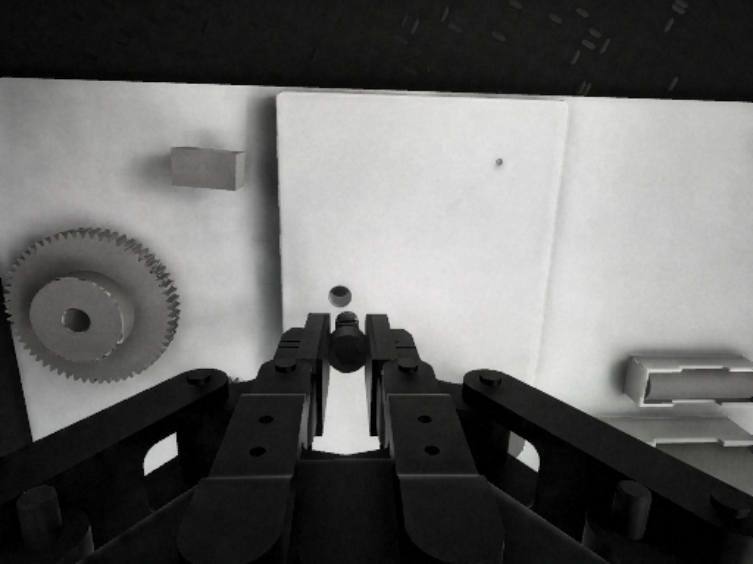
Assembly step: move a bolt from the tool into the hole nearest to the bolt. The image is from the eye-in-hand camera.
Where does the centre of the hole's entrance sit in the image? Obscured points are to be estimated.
(339, 296)
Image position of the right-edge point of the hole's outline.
(351, 296)
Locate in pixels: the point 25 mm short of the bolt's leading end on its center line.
(347, 350)
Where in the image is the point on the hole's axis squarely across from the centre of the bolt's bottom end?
(339, 313)
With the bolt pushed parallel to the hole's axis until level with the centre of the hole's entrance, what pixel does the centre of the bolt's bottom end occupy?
(346, 304)
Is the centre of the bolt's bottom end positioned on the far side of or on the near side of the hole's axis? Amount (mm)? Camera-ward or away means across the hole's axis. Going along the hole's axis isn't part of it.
far side, 3 mm
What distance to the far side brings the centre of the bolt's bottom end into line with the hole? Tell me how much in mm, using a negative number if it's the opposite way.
-3
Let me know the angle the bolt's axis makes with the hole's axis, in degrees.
0.5°
